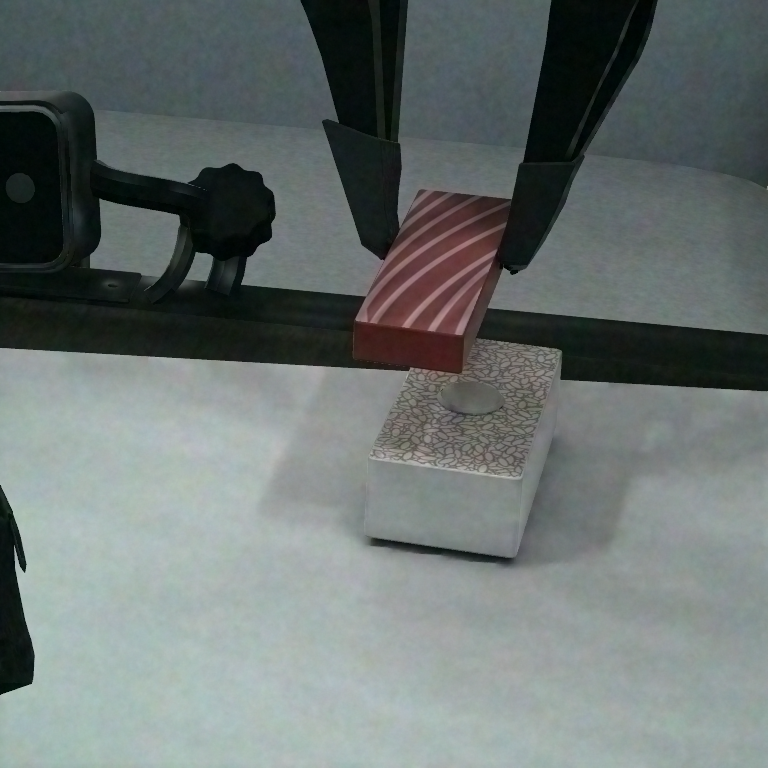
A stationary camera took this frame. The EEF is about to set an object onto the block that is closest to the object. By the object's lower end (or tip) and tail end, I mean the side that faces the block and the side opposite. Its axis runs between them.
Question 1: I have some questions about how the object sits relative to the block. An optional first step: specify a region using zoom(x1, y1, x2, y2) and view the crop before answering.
zoom(290, 160, 580, 450)
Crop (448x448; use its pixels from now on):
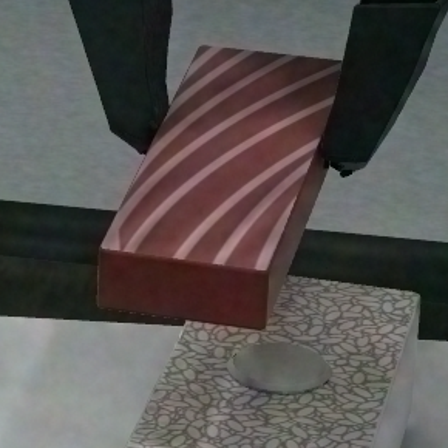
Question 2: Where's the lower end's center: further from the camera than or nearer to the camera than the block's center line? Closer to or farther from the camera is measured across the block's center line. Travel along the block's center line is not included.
Nearer
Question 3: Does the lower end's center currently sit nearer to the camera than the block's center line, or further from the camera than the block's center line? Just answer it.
Nearer
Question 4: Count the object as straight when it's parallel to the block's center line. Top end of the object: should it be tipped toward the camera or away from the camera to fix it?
away
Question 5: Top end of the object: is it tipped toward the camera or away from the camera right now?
toward
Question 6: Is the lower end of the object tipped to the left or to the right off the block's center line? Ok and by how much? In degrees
Right, 0.7°
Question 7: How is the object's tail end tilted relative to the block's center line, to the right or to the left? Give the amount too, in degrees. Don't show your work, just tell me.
Left, 0.7°
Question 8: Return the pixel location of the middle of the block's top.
(280, 363)
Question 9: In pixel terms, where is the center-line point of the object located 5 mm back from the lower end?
(229, 179)
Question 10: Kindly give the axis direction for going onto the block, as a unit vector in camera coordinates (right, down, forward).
[-0.05, 0.90, 0.43]
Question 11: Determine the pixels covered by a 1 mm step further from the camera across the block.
2.9
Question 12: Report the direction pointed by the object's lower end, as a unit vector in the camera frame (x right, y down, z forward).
[-0.04, 0.89, 0.46]
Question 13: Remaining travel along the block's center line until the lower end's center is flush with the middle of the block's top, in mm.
25.9 mm
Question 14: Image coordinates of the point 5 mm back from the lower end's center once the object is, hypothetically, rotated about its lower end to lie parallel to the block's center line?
(230, 179)
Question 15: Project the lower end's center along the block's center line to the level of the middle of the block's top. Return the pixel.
(218, 365)
